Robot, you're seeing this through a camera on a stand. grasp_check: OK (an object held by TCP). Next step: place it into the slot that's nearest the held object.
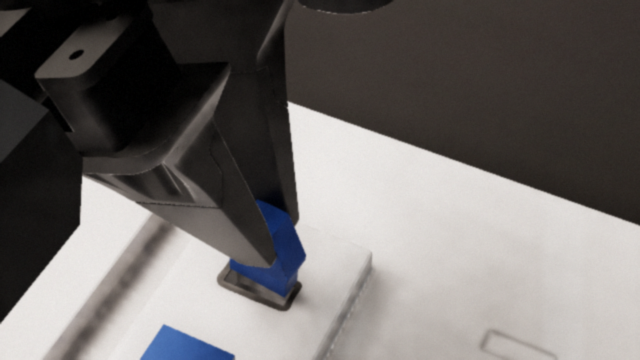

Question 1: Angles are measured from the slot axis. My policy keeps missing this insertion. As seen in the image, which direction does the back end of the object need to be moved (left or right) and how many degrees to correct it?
Left, 2 degrees

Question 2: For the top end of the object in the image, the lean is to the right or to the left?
right

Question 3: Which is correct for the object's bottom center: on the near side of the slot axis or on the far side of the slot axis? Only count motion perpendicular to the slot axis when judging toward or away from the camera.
Far side

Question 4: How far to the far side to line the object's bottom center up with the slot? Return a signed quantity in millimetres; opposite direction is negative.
-1.4

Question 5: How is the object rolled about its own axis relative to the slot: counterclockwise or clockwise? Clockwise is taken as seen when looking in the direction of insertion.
Clockwise

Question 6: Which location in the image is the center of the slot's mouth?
[259, 283]

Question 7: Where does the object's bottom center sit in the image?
[263, 274]

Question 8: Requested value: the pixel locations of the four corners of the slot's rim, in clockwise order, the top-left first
[235, 261], [295, 286], [283, 306], [222, 280]

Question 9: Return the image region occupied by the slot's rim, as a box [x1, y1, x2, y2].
[222, 261, 295, 306]

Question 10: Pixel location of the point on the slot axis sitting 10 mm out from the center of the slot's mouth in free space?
[257, 263]

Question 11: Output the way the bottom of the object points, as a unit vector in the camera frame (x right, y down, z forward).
[-0.05, 0.63, 0.77]

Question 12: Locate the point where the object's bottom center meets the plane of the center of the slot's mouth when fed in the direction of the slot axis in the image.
[263, 279]
